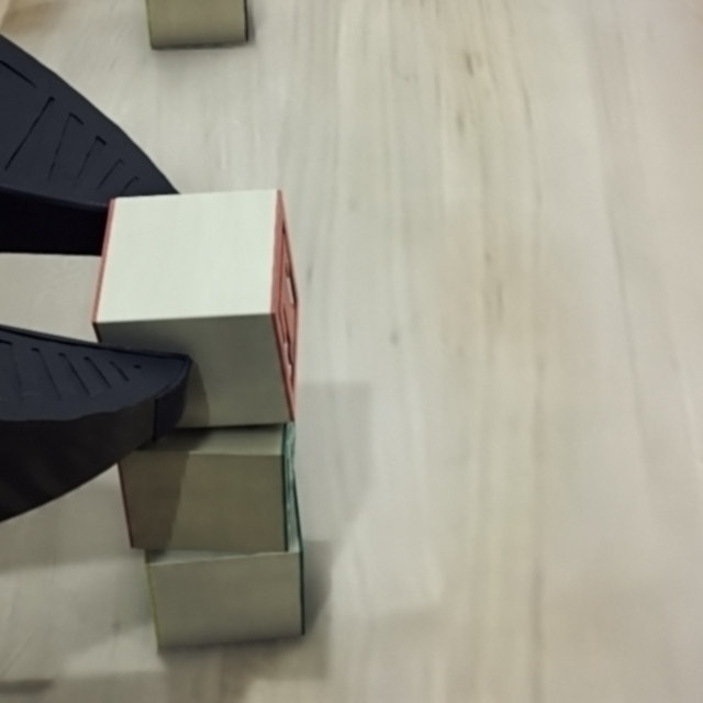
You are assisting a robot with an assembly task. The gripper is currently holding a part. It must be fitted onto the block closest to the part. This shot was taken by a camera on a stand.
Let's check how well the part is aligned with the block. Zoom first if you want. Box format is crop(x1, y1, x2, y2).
crop(60, 140, 390, 470)
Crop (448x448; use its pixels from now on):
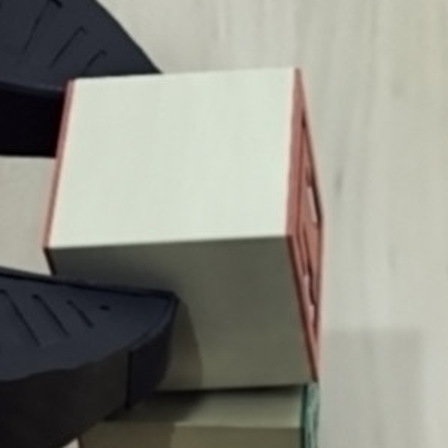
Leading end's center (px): [210, 304]
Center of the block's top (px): [199, 341]
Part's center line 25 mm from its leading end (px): [180, 176]
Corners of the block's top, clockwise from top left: [100, 261], [318, 266], [306, 427], [72, 421]
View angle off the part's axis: 41°
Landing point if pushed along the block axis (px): [212, 319]
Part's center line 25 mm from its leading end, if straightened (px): [199, 166]
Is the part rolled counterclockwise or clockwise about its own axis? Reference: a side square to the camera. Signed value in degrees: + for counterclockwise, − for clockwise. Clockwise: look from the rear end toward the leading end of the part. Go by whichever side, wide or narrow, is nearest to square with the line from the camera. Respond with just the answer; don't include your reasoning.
-14
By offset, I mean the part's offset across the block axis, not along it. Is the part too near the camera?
No
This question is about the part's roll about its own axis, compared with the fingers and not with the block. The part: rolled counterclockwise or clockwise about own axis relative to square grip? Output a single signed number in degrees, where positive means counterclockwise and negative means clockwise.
-4
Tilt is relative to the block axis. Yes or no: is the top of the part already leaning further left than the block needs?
yes
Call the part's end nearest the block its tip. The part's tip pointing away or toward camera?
away
